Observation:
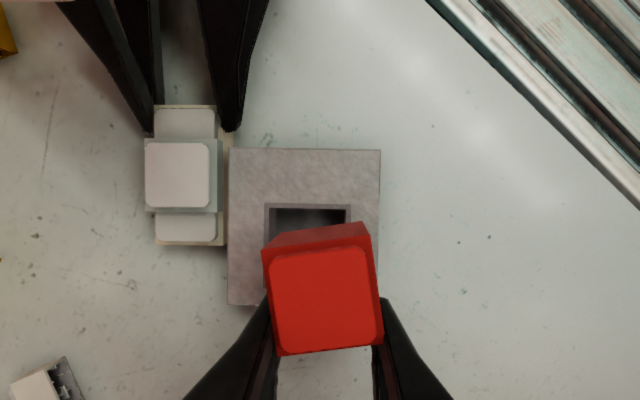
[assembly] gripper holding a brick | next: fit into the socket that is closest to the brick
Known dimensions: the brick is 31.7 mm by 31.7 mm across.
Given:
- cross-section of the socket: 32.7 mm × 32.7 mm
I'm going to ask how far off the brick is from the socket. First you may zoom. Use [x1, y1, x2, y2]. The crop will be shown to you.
[230, 170, 440, 380]
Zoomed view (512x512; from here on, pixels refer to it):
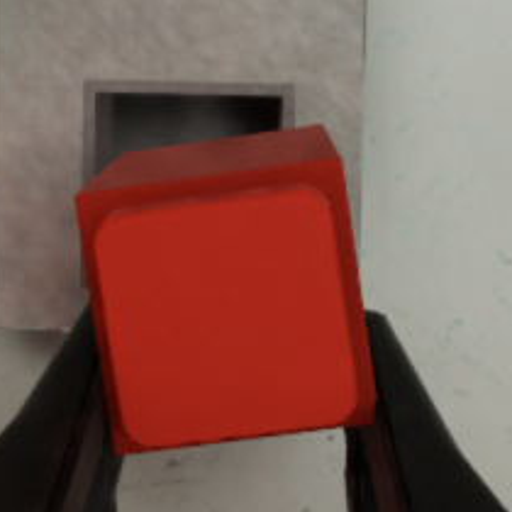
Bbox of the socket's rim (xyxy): [92, 91, 282, 282]
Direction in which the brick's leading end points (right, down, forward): [0.05, -0.05, 1.00]
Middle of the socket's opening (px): [187, 187]
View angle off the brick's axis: 13°
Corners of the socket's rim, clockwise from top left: [95, 91], [282, 96], [278, 282], [92, 276]
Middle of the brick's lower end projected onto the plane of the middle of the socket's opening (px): [239, 214]
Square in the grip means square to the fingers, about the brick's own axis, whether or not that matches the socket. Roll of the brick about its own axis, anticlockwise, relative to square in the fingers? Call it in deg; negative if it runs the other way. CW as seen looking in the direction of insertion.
10
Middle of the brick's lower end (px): [237, 238]
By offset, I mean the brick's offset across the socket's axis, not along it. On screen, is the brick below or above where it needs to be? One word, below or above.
below
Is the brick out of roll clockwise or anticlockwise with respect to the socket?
Anticlockwise
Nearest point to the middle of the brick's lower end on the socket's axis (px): [178, 207]
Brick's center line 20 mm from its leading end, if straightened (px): [234, 269]
